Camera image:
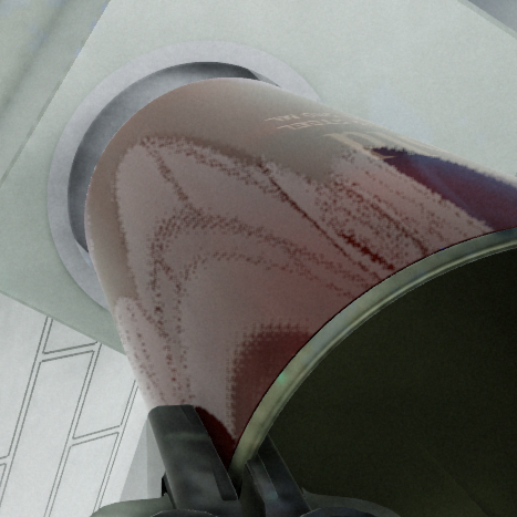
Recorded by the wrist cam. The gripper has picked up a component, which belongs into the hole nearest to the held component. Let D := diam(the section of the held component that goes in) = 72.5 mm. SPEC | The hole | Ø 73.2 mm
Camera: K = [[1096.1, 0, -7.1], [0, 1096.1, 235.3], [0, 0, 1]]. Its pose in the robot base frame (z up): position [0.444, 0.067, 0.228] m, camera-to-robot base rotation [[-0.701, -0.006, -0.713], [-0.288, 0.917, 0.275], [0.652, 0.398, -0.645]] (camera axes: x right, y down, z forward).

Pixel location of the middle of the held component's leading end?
(214, 207)
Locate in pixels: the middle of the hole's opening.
(196, 191)
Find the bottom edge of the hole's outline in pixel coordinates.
(188, 312)
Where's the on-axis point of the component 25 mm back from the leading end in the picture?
(246, 240)
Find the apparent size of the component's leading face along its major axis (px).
269
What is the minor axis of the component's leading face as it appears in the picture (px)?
239
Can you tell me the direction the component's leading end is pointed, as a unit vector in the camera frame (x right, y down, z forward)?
[-0.12, -0.34, 0.93]
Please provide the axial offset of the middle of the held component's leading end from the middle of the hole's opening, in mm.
24
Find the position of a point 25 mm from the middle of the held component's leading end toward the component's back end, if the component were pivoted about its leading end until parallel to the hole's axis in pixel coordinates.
(245, 238)
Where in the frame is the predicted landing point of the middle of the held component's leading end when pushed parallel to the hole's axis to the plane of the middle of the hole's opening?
(188, 182)
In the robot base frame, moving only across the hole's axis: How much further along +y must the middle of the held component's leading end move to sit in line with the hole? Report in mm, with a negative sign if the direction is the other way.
2
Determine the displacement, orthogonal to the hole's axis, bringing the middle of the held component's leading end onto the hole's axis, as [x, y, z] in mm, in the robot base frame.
[-2.4, 2.0, 1.8]
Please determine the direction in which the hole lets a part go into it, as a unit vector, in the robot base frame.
[-0.60, 0.00, -0.80]
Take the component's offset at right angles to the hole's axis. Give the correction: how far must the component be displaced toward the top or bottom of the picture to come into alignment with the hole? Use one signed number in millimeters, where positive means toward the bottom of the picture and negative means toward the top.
+3 mm
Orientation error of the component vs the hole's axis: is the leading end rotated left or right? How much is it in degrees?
0.8° left
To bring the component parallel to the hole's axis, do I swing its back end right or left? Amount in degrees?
0.8° left
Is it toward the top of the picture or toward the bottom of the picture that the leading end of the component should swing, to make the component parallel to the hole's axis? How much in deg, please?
1.3° down
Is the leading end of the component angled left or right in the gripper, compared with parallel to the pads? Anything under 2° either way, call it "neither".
left
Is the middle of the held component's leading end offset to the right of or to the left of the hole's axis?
left
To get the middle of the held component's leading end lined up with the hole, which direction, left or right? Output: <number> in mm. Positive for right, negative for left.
2
